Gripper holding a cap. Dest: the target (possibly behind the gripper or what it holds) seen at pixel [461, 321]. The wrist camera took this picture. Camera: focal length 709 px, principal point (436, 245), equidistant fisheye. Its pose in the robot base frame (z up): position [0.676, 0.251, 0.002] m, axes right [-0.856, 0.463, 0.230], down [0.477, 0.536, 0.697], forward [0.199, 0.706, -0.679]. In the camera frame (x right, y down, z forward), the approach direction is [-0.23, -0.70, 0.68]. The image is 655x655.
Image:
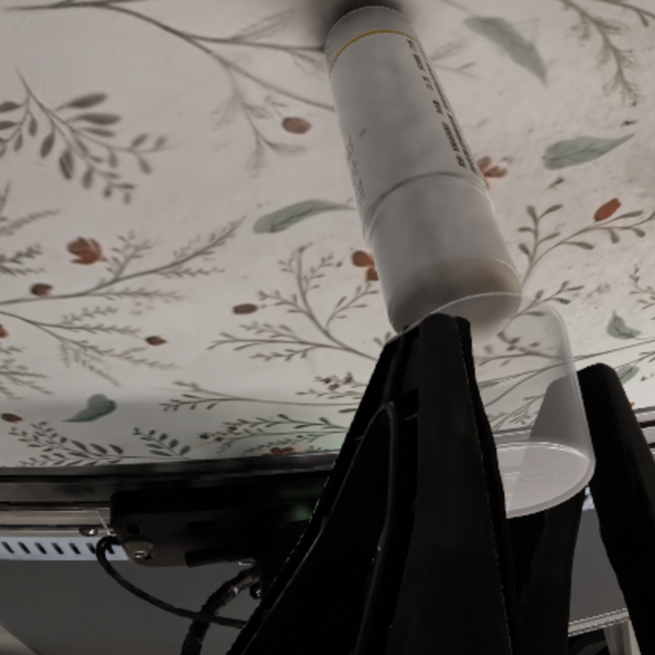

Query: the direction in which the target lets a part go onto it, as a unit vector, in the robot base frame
[0.00, 0.00, -1.00]

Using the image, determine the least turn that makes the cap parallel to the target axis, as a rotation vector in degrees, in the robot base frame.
[-5, -7, 0]

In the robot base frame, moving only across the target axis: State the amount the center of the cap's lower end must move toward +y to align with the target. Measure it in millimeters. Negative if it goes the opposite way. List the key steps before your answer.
Move to the right ≈ -2.7 mm, along [-0.97, 0.26, 0.00]
Move away from the viewer ≈ -0.6 mm, along [0.26, 0.97, 0.00]
y: -2.7 × 0.26 + -0.6 × 0.97 = -1.3 mm
Answer: -1.3

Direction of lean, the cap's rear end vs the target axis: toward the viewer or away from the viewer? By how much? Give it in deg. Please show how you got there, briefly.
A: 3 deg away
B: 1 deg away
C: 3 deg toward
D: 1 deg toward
If it were straight, the cap would be seen about 56° from end-on
It's seen about 53° from end-on
Its rear end leans 56 - 53 = 3° toward the viewer, so its leading end points away from the viewer
Answer: C

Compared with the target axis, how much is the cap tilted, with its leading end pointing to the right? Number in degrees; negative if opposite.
8

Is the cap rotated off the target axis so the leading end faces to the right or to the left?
Right

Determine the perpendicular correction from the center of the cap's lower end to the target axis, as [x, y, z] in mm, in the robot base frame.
[2.5, -1.2, 0.0]

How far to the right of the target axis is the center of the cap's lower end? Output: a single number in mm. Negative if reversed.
2.7

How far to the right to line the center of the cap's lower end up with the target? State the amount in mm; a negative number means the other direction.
-2.7
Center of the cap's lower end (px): (487, 345)
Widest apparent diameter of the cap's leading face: 161 px
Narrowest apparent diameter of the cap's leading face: 96 px
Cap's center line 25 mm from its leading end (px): (509, 483)
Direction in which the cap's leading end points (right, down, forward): [-0.08, -0.70, 0.71]
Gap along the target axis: 5.9 mm
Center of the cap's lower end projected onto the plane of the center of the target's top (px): (477, 317)
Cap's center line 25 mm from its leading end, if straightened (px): (534, 481)
